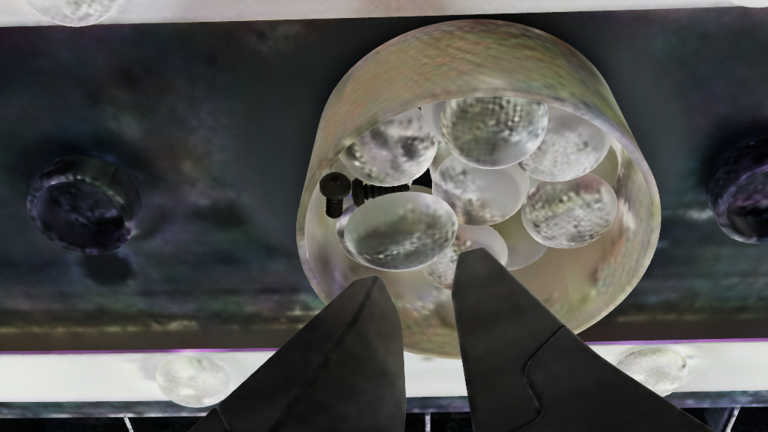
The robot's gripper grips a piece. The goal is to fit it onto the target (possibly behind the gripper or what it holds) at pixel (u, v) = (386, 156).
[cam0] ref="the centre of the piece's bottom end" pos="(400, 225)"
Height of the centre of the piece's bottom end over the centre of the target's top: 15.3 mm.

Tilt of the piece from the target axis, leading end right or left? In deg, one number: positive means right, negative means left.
-7
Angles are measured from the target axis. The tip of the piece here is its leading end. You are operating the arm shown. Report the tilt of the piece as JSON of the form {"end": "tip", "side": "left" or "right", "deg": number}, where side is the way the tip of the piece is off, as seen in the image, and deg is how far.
{"end": "tip", "side": "left", "deg": 7}
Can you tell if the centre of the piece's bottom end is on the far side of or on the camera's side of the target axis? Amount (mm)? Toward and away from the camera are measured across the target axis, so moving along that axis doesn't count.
far side, 1 mm
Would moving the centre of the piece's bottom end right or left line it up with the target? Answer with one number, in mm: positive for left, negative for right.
+2
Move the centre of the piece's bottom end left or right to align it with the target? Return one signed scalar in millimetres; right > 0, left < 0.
-2
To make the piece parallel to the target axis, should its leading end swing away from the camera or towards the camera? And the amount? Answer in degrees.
away, 13°
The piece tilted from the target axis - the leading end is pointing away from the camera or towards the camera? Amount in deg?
towards, 13°
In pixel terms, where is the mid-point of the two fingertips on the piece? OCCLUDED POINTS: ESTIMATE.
(430, 280)
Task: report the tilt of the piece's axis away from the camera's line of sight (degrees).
55°
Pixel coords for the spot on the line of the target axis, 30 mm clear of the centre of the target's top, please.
(383, 300)
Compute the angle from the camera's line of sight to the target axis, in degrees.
36°
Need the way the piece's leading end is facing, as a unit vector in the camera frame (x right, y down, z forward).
[-0.10, -0.80, 0.59]
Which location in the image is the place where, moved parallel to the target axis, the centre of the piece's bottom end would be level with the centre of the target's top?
(400, 160)
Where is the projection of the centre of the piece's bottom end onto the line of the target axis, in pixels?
(385, 222)
